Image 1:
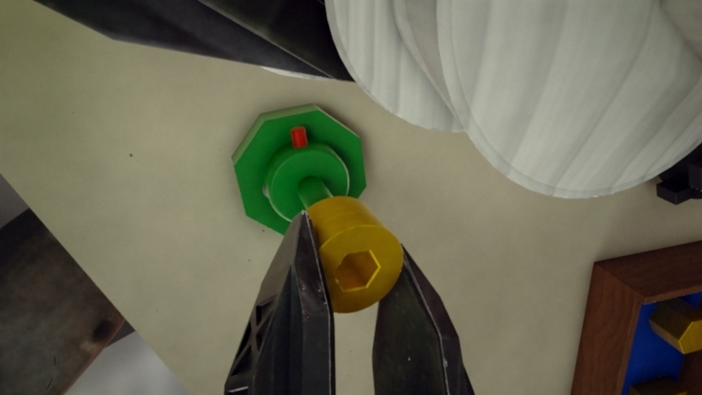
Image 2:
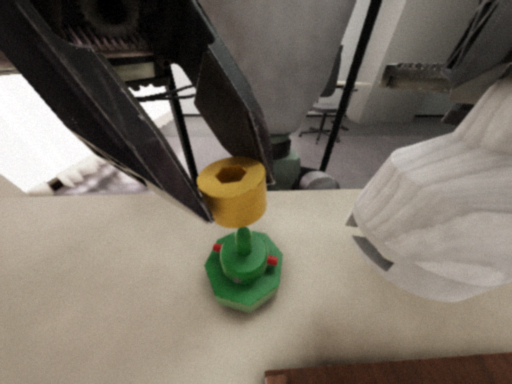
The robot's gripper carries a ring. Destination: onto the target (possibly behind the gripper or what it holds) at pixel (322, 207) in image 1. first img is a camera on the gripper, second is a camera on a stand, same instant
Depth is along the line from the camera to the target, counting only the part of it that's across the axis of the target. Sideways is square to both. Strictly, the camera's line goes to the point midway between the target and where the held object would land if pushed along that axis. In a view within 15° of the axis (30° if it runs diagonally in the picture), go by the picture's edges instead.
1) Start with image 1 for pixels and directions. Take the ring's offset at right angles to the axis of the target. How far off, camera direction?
2 mm too far from the camera.
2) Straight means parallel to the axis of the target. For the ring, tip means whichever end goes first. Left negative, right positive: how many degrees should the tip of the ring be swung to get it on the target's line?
3°
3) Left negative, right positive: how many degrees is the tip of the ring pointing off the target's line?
-3°
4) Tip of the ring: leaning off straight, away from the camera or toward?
Toward
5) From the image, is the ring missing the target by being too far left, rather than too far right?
Yes
